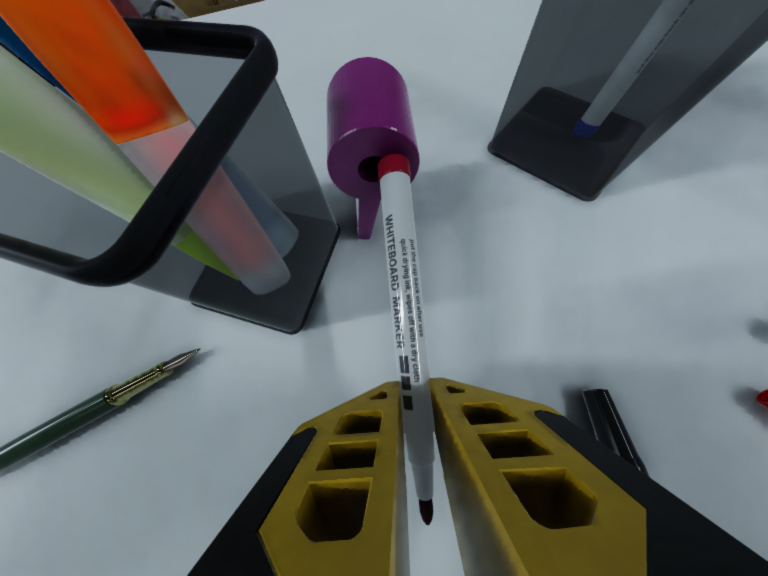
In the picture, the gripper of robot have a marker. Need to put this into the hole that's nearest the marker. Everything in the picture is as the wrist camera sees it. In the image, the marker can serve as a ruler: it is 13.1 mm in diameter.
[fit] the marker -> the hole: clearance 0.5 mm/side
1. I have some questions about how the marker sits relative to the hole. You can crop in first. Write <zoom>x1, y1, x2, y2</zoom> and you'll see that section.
<zoom>320, 110, 500, 290</zoom>
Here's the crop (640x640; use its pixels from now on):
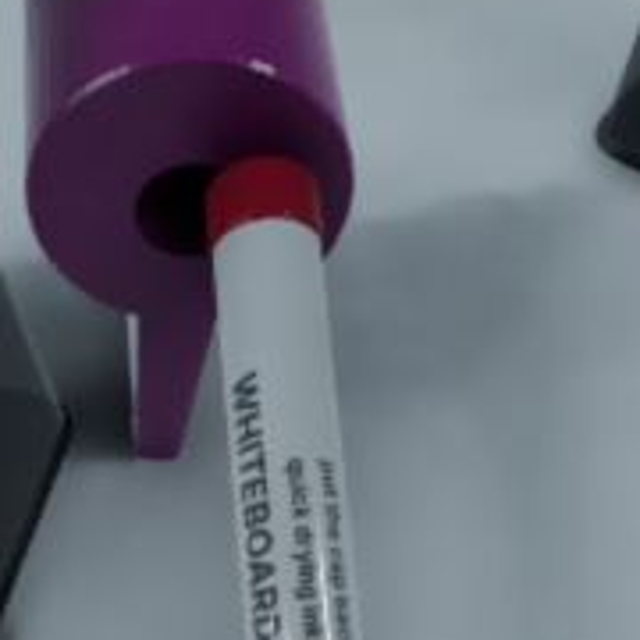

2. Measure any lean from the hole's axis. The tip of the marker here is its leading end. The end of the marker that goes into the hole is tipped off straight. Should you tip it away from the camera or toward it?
away

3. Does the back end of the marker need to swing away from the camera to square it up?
No

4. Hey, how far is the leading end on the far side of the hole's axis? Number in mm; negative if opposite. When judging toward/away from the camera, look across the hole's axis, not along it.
-3.5

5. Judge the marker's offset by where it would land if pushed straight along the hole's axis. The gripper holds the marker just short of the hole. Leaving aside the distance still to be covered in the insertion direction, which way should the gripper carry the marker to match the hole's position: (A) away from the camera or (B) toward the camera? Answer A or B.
A
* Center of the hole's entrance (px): (192, 213)
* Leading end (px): (260, 193)
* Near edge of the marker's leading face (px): (258, 154)
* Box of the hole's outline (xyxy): [133, 163, 250, 257]
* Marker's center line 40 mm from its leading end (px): (292, 526)
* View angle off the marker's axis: 54.5°
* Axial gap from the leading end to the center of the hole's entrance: 1.9 mm
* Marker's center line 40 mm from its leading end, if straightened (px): (299, 498)
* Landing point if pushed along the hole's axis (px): (258, 180)
